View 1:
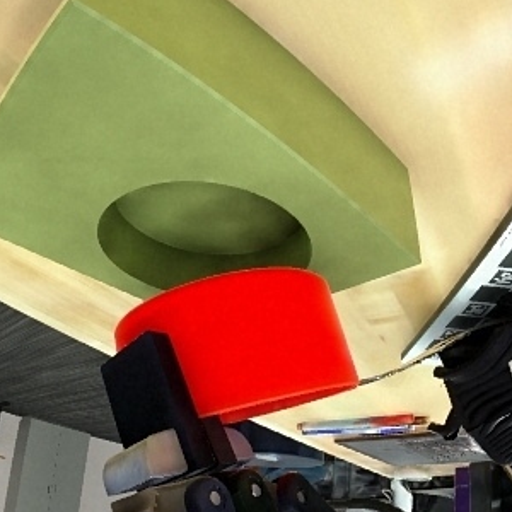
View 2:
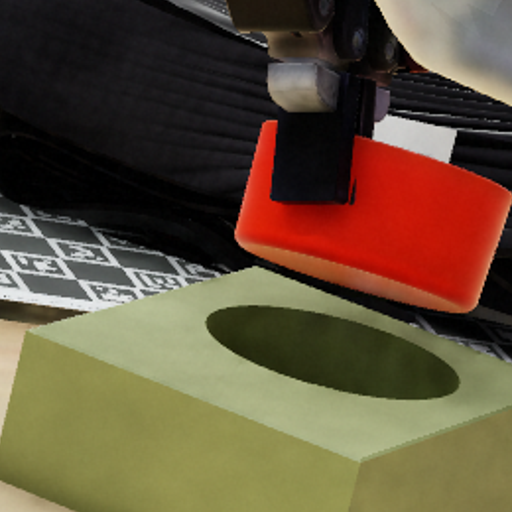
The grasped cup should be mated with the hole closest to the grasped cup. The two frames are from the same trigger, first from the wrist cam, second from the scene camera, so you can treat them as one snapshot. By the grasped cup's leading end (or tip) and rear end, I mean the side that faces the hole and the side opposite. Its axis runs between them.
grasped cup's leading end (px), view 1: (220, 309)
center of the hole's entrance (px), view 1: (203, 250)
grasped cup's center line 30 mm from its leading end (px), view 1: (242, 398)
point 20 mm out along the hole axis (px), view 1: (196, 303)
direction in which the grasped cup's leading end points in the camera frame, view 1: [-0.22, -0.94, 0.25]
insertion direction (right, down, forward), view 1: [0.10, -0.91, 0.40]
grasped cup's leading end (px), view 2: (352, 278)
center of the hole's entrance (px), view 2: (332, 351)
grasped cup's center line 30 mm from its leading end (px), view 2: (383, 176)
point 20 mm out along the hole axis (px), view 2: (349, 285)
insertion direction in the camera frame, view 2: [-0.23, 0.94, 0.26]
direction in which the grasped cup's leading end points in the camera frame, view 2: [-0.29, 0.95, -0.08]
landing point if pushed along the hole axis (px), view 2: (336, 344)
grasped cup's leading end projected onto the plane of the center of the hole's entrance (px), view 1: (226, 257)

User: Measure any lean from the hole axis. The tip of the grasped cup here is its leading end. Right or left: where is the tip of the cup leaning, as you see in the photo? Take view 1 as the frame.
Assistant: left

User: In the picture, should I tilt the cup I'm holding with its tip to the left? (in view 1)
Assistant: No

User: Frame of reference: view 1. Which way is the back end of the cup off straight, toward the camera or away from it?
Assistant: Away from the camera, by 8°.

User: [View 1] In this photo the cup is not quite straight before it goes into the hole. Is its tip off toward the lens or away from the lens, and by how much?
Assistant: Toward the lens, 8°

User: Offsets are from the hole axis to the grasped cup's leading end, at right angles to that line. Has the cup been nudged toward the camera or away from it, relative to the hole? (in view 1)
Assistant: Away from it

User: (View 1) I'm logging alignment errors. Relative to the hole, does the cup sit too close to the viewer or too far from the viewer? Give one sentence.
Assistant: It sits too far from the viewer.
